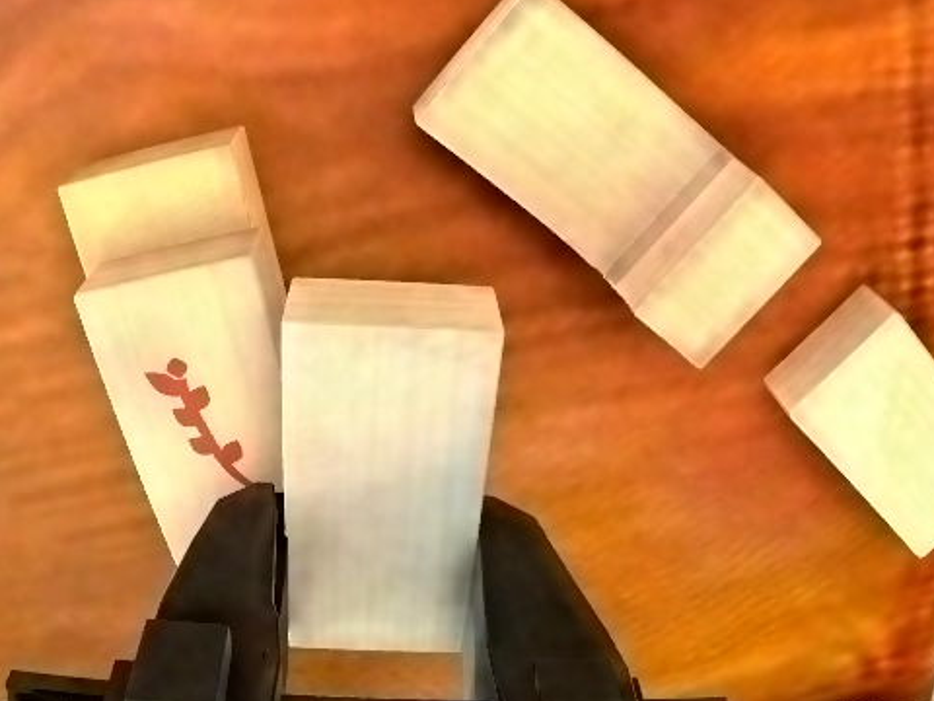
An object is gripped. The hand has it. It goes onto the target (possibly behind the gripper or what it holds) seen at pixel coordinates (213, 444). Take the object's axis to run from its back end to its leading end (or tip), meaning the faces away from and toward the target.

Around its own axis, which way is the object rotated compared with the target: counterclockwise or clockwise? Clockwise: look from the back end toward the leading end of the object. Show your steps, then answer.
Across its leading end, its midline runs from (292, 451) to (473, 458)
Matched to the target, that would run from (295, 469) to (473, 440)
So it's rolled about 14° clockwise
Answer: clockwise
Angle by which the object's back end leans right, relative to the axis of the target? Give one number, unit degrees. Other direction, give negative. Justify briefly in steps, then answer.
Leading end at (383, 455)
10 mm back along its center line: (383, 492)
If it were straight, that would be at (383, 490)
The difference has a component of 0.5 px left
At about 6.58 px/mm, that's 0.5 / 6.58 = 0.1 mm
Its back end leans asin(0.1 / 10) = 1° that way, so its leading end points right
Answer: -1
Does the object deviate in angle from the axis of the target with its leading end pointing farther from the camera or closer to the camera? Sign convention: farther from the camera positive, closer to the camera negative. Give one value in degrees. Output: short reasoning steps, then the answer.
Leading end at (383, 455)
10 mm back along its center line: (383, 492)
If it were straight, that would be at (383, 490)
The difference has a component of 2.2 px farther from the camera
At about 5.46 px/mm, that's 2.2 / 5.46 = 0.4 mm
Its back end leans asin(0.4 / 10) = 2° that way, so its leading end points closer to the camera
Answer: -2
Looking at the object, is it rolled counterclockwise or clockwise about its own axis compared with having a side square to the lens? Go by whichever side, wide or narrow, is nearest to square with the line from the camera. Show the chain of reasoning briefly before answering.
Across its leading end, its midline runs from (292, 451) to (473, 458)
Square to the camera, that would run from (292, 454) to (474, 455)
So it's rolled about 2° clockwise
Answer: clockwise
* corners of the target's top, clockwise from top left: (69, 294), (254, 253), (344, 572), (186, 595)
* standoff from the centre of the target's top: 2.4 mm
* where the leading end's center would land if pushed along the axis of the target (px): (383, 447)
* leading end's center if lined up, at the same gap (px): (211, 452)
